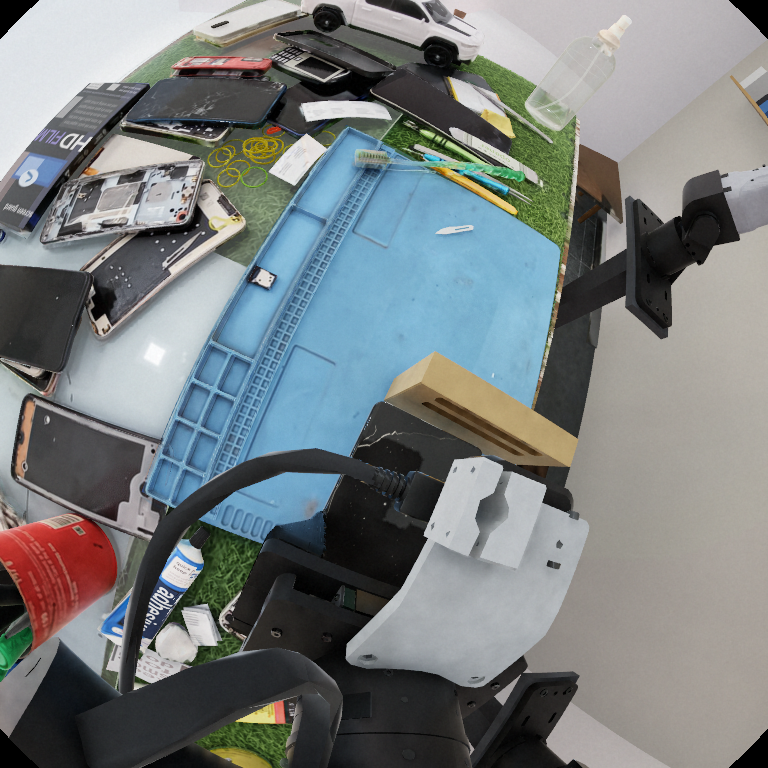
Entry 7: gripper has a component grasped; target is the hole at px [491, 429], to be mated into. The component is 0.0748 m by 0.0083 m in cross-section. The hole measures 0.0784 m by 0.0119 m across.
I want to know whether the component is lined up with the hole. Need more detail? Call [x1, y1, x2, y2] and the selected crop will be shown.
[260, 250, 660, 650]
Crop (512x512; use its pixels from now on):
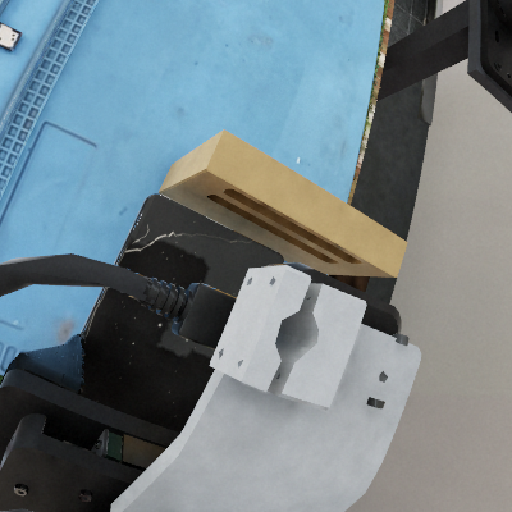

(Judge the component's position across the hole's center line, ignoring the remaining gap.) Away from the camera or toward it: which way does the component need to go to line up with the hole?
toward

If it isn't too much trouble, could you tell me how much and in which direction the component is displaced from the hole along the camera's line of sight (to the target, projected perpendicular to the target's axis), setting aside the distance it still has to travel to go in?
6.6 mm away from the camera

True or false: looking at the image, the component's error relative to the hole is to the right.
False

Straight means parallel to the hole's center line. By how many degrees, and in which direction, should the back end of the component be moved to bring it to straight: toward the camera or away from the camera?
4°, toward the camera

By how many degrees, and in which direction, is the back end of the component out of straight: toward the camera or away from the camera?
4°, away from the camera

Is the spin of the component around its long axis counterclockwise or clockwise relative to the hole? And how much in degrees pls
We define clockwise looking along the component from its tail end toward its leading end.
2° counterclockwise
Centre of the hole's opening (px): [296, 229]
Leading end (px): [221, 224]
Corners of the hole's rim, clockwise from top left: [220, 191], [230, 187], [364, 263], [350, 263]
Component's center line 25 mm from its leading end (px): [198, 273]
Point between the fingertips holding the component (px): [148, 376]
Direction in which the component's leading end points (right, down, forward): [0.43, -0.89, 0.18]
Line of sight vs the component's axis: 82°
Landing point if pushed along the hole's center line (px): [229, 205]
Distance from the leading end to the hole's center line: 34.1 mm
